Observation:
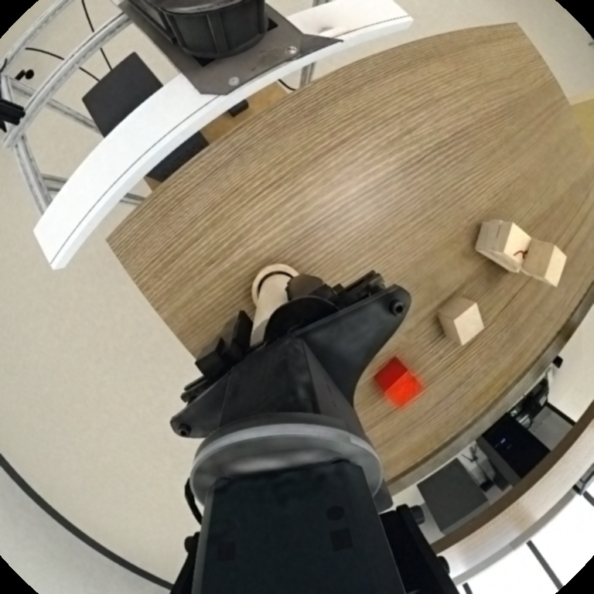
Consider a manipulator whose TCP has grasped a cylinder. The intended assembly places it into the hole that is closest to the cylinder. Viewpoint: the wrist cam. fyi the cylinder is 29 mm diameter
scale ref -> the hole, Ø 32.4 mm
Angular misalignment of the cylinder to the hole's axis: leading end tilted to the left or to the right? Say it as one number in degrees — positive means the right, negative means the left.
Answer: -1
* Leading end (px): (279, 293)
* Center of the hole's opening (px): (278, 292)
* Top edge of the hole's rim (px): (278, 270)
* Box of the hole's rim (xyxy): [256, 271, 299, 313]
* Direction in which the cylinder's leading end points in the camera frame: [-0.08, -0.27, 0.96]
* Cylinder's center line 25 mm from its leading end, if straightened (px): (279, 300)
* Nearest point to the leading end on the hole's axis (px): (278, 292)
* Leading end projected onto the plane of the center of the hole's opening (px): (279, 292)
